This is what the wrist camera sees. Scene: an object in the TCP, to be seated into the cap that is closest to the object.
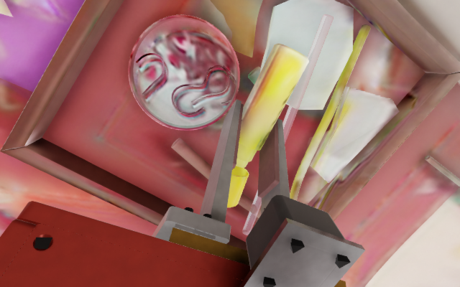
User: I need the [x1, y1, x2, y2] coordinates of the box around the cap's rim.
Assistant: [219, 162, 246, 176]
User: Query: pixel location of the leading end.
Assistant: [235, 160]
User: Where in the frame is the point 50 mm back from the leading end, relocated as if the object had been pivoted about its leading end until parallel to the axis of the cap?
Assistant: [259, 93]
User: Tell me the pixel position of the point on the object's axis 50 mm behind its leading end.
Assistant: [268, 97]
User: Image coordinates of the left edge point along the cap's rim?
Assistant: [219, 164]
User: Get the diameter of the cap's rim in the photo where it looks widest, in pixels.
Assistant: 29 px
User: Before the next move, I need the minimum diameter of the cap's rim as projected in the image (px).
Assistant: 11 px
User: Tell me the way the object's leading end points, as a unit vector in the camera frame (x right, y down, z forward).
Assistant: [-0.43, 0.86, 0.29]
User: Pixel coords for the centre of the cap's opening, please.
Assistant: [233, 169]
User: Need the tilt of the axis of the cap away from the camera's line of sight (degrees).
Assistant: 69°
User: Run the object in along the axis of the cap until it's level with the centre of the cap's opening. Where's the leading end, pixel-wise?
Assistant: [232, 168]
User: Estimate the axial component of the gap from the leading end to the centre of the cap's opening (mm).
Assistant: 6.5 mm
